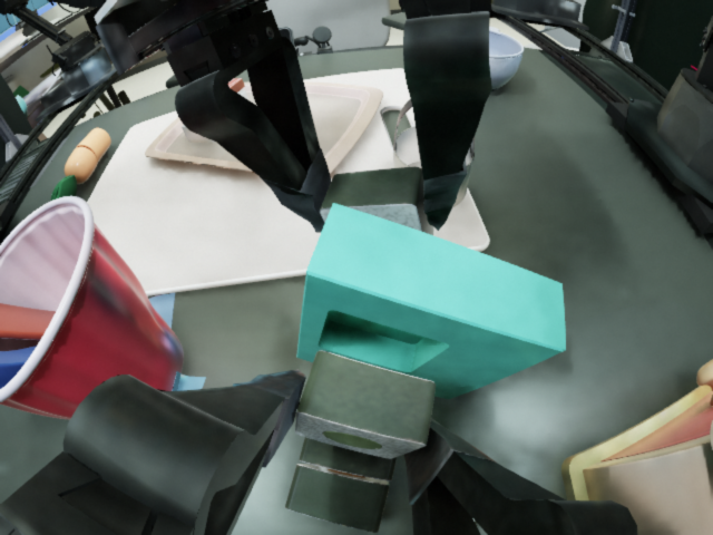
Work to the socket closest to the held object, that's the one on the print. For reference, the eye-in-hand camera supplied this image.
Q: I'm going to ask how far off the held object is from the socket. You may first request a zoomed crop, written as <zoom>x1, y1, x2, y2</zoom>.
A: <zoom>260, 220, 530, 490</zoom>
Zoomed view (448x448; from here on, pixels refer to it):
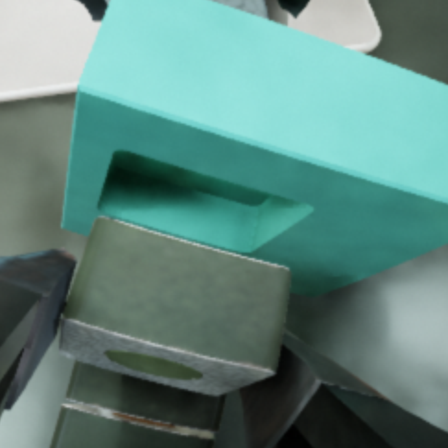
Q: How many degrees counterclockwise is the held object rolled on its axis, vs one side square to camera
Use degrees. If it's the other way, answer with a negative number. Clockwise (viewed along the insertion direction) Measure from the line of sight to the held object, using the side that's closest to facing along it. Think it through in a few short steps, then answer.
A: Across its leading end, its midline runs from x=90, y=243 to x=261, y=290
Square to the camera, that would run from x=90, y=247 to x=264, y=287
So it's rolled about 7° clockwise
Answer: -7
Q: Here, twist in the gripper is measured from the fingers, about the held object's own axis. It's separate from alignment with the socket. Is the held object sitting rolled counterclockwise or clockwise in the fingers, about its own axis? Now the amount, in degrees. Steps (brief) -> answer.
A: Across its leading end, its midline runs from x=90, y=243 to x=261, y=290
Square in the fingers, that would run from x=91, y=240 to x=258, y=292
So it's rolled about 5° counterclockwise
Answer: 5° counterclockwise
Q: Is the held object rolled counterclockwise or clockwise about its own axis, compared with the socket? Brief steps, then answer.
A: Across its leading end, its midline runs from x=90, y=243 to x=261, y=290
Matched to the socket, that would run from x=90, y=242 to x=260, y=291
So it's rolled about 2° counterclockwise
Answer: Counterclockwise
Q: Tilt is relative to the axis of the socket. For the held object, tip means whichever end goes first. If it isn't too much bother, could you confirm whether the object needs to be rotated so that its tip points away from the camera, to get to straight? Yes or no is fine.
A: No
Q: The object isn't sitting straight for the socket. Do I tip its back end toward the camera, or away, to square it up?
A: Away
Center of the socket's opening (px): x=193, y=210
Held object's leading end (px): x=177, y=268
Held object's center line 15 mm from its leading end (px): x=160, y=337
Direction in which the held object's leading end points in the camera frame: [0.23, -0.74, 0.63]
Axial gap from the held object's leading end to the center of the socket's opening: 13.3 mm
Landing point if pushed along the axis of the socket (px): x=191, y=210
